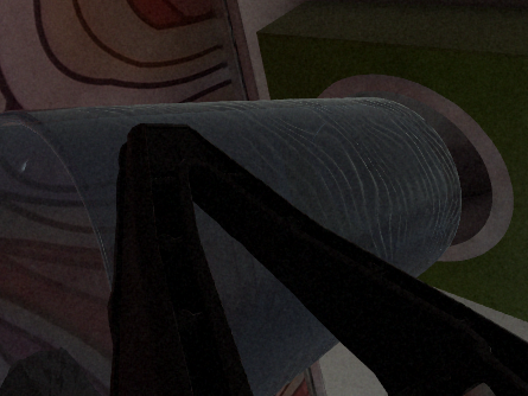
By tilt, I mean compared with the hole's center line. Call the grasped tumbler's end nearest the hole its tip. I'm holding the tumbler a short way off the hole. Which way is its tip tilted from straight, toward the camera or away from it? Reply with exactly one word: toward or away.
away
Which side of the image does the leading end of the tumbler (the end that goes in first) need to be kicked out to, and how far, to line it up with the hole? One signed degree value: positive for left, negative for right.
16°
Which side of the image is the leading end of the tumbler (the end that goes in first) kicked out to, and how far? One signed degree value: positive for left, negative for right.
-16°
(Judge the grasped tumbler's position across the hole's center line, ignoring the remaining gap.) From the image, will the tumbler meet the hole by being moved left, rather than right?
No
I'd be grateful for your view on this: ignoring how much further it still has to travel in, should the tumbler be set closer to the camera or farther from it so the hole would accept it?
farther
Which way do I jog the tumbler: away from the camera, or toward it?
away
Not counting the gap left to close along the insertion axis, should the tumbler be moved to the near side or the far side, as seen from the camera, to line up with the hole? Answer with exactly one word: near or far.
far
